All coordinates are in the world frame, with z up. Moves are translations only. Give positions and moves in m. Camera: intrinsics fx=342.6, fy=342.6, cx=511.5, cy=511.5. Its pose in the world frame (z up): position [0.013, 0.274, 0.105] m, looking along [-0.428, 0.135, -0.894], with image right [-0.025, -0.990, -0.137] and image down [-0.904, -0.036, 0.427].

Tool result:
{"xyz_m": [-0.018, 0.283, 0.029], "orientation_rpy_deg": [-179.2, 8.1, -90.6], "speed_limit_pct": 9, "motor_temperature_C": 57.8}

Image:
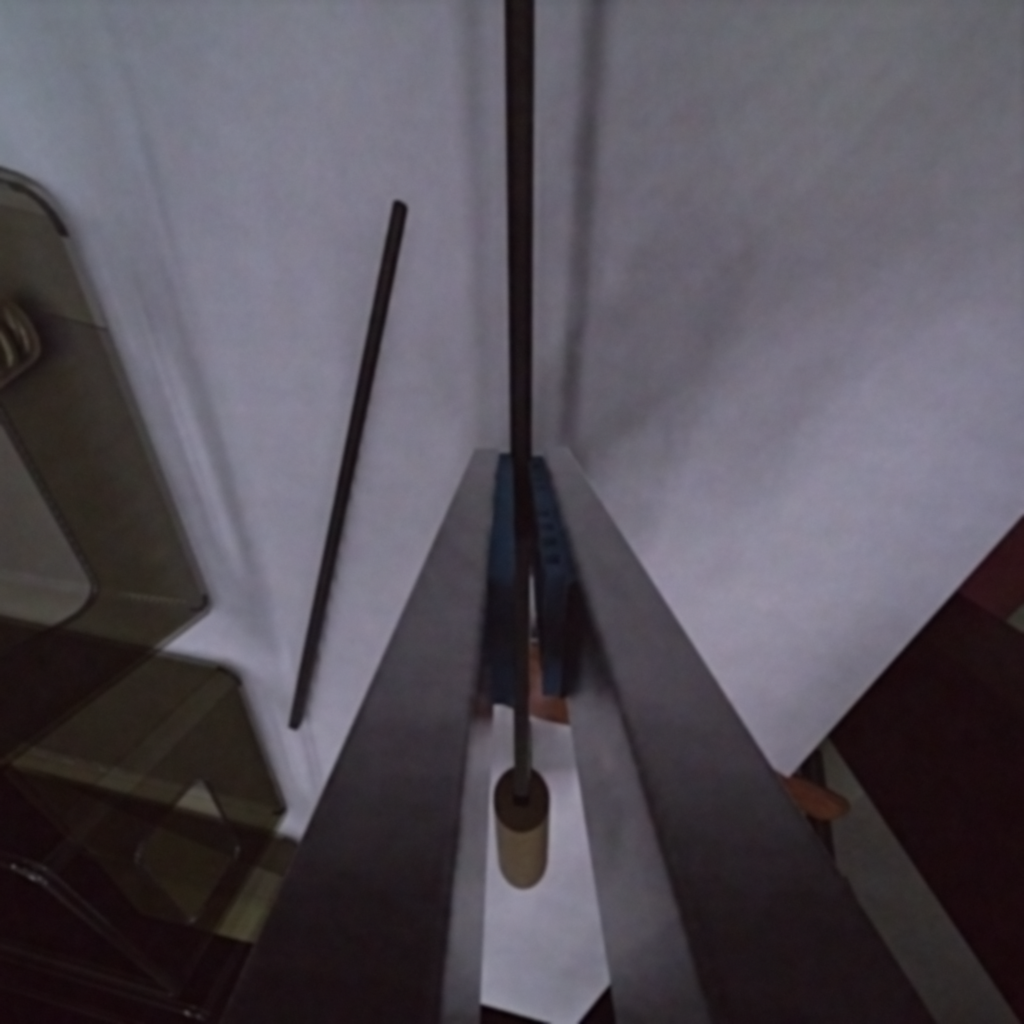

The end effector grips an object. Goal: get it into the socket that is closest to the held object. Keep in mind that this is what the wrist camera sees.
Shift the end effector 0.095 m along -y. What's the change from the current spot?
[0.000, -0.095, 0.000]
